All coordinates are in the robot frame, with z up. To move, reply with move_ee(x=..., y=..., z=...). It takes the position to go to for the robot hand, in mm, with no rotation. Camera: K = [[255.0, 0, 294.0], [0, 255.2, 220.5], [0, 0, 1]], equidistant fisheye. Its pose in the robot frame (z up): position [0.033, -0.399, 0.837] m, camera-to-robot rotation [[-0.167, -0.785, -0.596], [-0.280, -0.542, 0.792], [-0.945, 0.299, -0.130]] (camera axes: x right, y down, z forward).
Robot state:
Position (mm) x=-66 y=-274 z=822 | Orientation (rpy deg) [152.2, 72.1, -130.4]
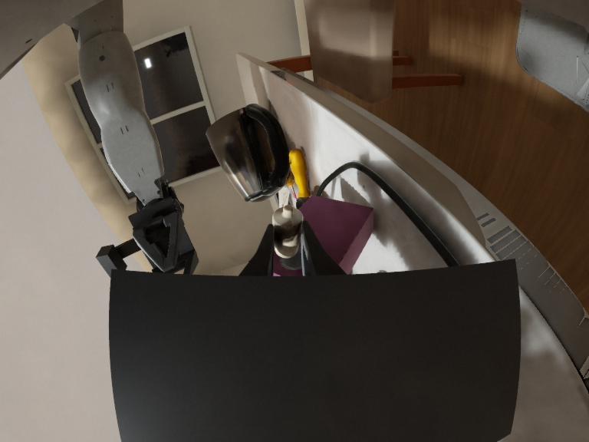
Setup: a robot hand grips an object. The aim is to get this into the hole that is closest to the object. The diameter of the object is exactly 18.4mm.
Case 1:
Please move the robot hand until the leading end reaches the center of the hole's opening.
move_ee(x=-75, y=-275, z=817)
